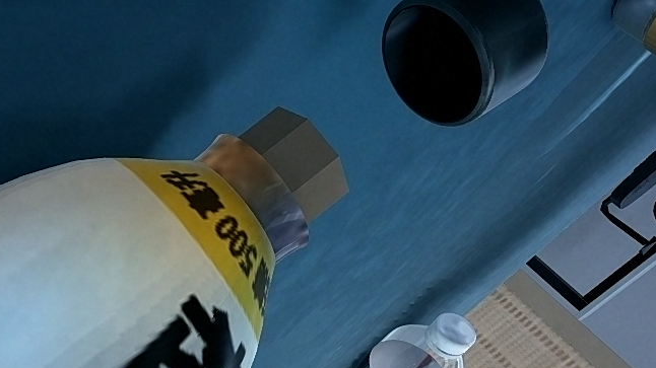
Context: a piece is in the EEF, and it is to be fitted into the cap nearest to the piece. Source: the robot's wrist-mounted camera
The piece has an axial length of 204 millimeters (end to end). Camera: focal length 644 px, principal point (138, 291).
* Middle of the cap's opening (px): (429, 66)
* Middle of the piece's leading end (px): (307, 155)
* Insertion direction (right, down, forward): [0.83, -0.53, 0.15]
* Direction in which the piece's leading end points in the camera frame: [0.78, -0.62, 0.08]
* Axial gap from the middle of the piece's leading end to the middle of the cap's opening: 33 mm
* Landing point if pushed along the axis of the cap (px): (425, 81)

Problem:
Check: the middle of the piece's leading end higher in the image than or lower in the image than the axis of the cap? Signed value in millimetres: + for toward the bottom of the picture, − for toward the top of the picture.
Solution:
2

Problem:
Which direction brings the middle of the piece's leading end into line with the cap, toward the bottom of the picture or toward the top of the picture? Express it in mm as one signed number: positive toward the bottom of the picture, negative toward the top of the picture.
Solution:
-2

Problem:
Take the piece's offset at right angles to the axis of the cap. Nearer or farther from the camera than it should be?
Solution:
farther

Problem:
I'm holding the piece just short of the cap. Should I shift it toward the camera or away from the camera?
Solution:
I should shift it toward the camera.

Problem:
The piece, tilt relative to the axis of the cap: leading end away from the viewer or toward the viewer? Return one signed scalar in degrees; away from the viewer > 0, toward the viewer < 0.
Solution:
-4

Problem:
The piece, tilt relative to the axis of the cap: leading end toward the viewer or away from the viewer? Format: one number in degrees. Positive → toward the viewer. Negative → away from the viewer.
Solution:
4

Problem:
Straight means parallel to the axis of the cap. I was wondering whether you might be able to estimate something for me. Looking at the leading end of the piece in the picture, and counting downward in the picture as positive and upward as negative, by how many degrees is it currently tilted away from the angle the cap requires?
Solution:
-6°

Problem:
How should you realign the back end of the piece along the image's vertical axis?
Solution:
Tilt it up
